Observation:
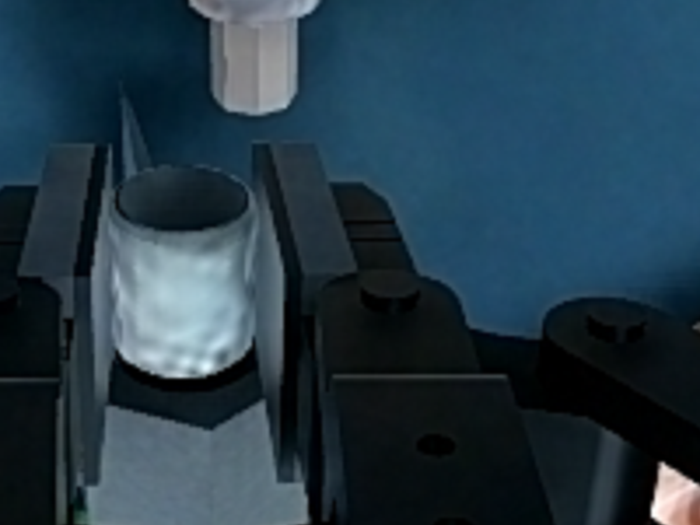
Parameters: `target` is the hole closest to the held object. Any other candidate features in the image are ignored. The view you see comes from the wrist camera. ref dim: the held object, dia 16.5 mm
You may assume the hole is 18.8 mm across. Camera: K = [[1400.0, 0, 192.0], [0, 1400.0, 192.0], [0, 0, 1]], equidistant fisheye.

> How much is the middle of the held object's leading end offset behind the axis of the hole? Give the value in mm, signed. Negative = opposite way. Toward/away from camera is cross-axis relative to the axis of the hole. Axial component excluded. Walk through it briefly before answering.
Leading end at (182, 339), hole at (187, 339)
Gap along the axis ≈ 5.1 mm
Pushed straight in, it lands at (183, 372)
Its miss has a component of 32.7 px toward the viewer
Scale that way ≈ 5.53 px/mm
Offset = 32.7 / 5.53 = 5.9 mm
Answer: -5.9
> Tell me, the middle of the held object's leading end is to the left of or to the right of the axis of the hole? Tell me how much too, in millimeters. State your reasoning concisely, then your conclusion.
Leading end at (182, 339), hole at (187, 339)
Gap along the axis ≈ 5.1 mm
Pushed straight in, it lands at (183, 372)
Its miss has a component of 5.0 px to the left
Scale that way ≈ 8.42 px/mm
Offset = 5.0 / 8.42 = 0.6 mm
Answer: 0.6 mm left
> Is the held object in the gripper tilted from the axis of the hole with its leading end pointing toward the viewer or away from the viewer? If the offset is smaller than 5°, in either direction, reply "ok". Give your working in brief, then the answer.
If it were straight, the held object would be seen about 49° from end-on
It's seen about 52° from end-on
Its tail end leans 52 - 49 = 3° away from the viewer, so its leading end points toward the viewer
Answer: ok
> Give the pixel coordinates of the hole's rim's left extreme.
(109, 341)
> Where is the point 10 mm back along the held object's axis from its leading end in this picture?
(182, 268)
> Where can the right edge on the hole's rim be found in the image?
(266, 338)
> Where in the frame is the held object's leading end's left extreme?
(111, 340)
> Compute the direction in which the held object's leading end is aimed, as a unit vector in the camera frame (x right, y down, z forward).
[0.00, 0.85, 0.52]
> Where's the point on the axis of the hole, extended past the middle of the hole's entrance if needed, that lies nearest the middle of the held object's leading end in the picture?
(187, 307)
